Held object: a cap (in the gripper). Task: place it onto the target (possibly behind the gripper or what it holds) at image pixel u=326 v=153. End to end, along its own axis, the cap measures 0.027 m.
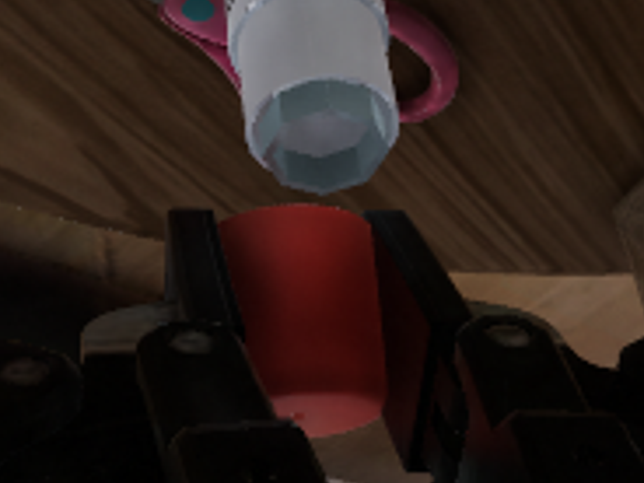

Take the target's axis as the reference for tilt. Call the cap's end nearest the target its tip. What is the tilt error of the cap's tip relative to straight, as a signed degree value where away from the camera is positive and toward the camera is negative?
-13.4°
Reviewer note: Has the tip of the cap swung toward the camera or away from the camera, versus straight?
The tip has swung 13.4° toward the camera.
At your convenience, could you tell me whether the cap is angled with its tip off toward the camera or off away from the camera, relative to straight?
Toward
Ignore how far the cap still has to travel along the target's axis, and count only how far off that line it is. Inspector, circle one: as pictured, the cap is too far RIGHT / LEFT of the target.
Left
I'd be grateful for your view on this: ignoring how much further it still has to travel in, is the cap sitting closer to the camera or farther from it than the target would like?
farther
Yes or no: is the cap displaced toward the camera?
No
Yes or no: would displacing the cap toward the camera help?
Yes
